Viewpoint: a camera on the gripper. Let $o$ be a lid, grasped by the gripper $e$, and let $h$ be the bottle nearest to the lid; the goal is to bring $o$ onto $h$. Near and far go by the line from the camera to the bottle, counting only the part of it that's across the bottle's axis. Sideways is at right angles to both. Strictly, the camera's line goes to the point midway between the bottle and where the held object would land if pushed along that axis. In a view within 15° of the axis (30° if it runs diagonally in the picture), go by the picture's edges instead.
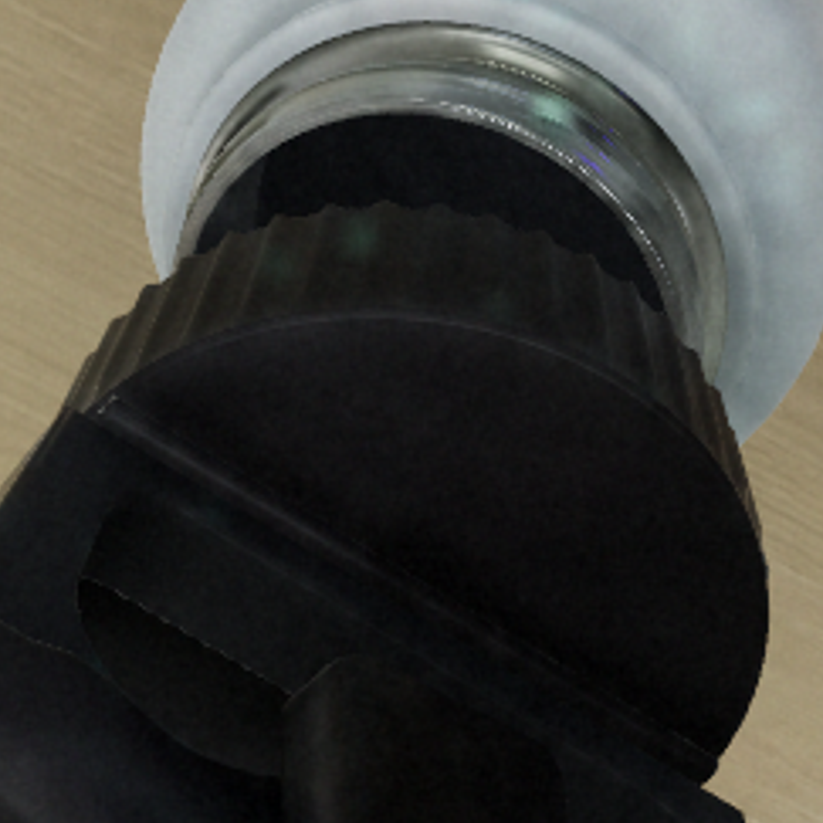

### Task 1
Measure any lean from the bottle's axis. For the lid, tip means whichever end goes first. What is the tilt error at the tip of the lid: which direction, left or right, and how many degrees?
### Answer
Left, 10.7°

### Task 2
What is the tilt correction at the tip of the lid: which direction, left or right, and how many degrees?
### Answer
Right, 10.7°

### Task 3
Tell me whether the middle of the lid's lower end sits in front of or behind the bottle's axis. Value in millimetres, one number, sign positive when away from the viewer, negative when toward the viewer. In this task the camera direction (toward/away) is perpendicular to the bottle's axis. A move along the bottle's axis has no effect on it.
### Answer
6

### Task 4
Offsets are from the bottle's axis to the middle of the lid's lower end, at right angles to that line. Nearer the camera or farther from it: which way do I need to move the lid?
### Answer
Nearer the camera.

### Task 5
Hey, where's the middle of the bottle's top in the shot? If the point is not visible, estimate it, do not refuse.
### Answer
[423, 354]

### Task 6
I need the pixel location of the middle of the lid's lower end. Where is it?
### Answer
[401, 511]

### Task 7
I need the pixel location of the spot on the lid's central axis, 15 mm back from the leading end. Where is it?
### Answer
[394, 606]

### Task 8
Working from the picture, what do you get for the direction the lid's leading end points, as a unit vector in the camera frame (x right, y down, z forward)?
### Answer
[-0.03, -0.55, 0.83]

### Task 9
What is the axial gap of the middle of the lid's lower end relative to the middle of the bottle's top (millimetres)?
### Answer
19

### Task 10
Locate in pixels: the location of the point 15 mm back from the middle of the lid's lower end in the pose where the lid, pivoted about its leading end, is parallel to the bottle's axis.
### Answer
[363, 601]

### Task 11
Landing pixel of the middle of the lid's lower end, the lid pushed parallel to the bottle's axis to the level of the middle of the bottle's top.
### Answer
[441, 416]
